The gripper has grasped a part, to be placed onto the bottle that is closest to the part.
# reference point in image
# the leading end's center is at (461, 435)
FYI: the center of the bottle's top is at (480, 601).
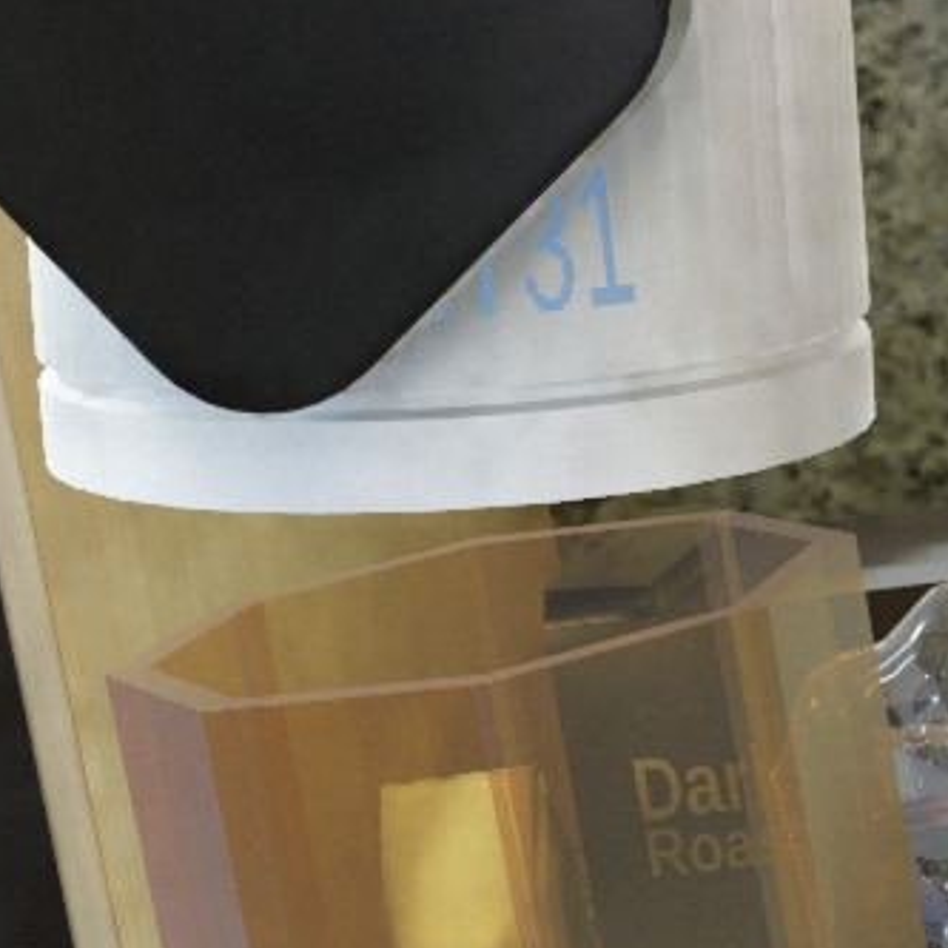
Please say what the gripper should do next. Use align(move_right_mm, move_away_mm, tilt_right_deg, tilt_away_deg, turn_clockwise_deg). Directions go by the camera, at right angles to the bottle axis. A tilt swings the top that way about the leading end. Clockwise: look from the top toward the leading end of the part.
align(-0.4, -8.9, -6, 2, 0)

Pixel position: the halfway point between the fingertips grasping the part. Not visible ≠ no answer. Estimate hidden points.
(610, 199)

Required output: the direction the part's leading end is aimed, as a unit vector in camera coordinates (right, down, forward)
[0.06, 0.98, 0.19]

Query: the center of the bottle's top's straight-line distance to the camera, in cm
14.7 cm

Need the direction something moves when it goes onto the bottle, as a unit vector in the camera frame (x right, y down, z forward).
[0.17, 0.97, 0.17]

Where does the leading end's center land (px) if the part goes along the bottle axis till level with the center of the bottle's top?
(484, 556)
